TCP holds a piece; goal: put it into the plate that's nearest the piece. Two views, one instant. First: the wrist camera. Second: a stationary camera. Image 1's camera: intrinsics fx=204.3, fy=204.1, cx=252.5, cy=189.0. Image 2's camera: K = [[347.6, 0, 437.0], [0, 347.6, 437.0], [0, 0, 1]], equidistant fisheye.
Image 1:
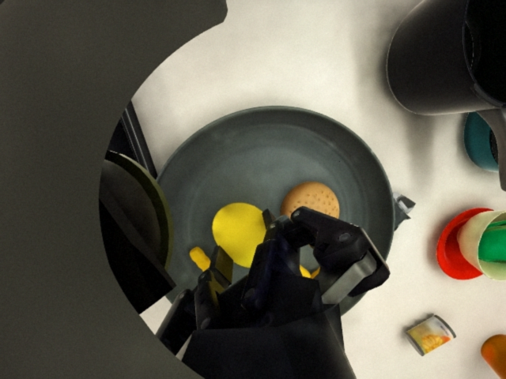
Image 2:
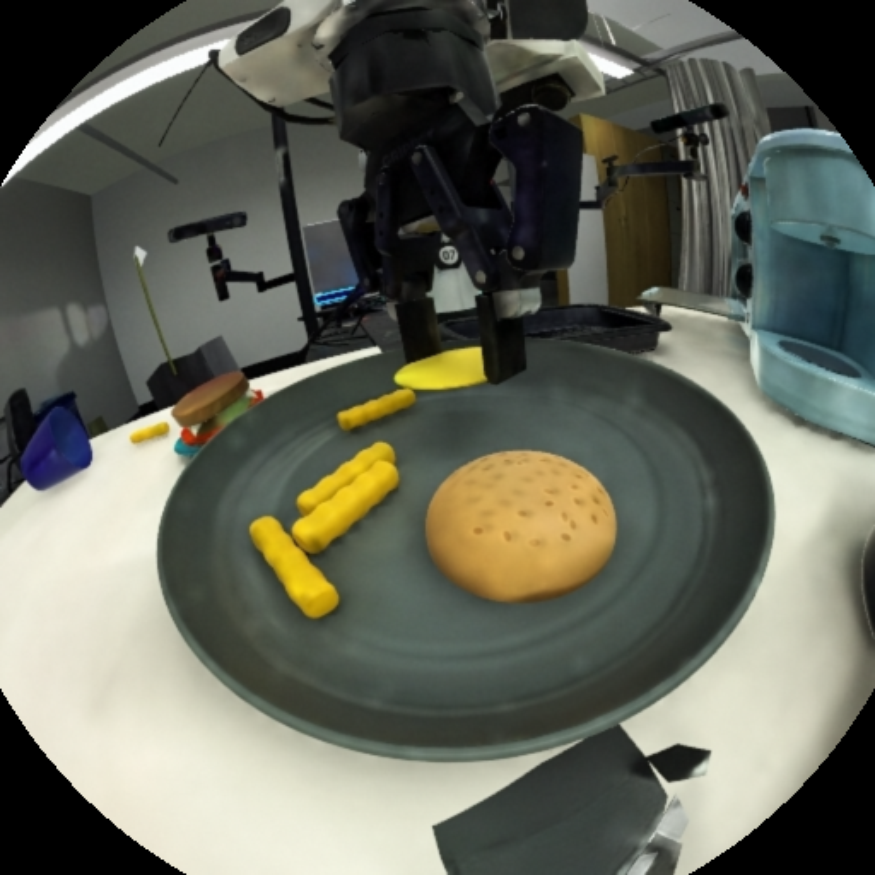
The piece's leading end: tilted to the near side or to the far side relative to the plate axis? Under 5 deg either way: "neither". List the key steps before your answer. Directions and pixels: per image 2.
If it were straight, the piece would be seen about 73° from end-on
It's seen about 74° from end-on
Its tail end leans 74 - 73 = 1° to the far side, so its leading end points to the near side
So: neither
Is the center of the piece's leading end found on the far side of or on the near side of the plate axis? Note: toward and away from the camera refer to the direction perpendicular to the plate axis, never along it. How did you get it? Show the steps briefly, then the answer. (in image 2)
Image 2: leading end at (462, 366), plate at (450, 407)
Image 1: leading end at (246, 235), plate at (275, 240)
Let g be the gap along the axis, d the offset away from image 2's camera, and s the offset to the right in image 2
s ≈ 7.4 mm
In image 2 it looks 19.2 mm out along the axis: 0.91 g + 0.4 d - 0.01 s = 19.2
In image 1 it looks -23.1 mm across the axis (right is positive): -0.89 d + 0.45 s = -23.1
Solving: g = 8.1 mm, d = 29.7 mm
So: Far side
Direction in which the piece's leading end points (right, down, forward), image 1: [-0.06, -0.21, 0.97]
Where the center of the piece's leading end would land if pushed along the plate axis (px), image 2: (464, 382)
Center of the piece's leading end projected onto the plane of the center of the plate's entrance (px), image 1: (246, 231)
